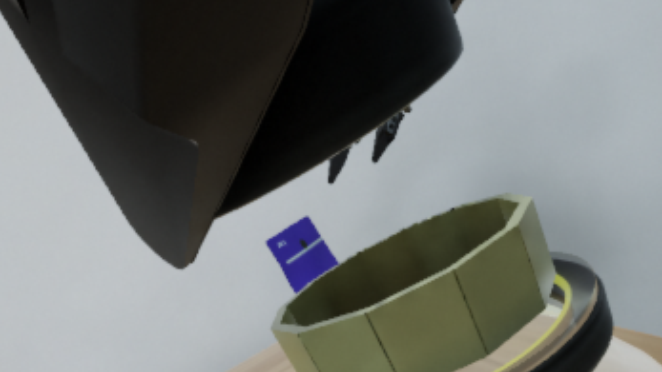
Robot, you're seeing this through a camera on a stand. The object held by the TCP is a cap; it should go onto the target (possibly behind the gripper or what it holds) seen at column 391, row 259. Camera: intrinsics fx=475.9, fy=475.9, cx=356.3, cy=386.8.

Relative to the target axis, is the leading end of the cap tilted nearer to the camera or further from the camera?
Further

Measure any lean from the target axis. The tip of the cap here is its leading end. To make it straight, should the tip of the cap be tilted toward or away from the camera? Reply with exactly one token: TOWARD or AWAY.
TOWARD

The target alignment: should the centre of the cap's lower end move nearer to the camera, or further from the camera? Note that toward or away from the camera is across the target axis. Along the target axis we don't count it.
Nearer

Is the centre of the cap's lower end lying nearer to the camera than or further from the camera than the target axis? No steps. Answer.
Further

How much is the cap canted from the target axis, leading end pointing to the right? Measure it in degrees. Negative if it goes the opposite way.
+1

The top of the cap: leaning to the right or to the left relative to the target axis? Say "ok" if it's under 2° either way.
ok

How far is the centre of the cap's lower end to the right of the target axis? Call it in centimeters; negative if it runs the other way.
-0.35

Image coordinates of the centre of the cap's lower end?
(304, 139)

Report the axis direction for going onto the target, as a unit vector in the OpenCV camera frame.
[0.45, 0.80, 0.39]

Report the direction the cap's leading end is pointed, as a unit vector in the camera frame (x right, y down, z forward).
[0.45, 0.70, 0.55]

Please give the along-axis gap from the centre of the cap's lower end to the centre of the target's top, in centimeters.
1.72 cm

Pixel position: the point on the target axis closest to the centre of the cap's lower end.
(328, 121)

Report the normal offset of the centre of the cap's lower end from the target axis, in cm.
0.57 cm
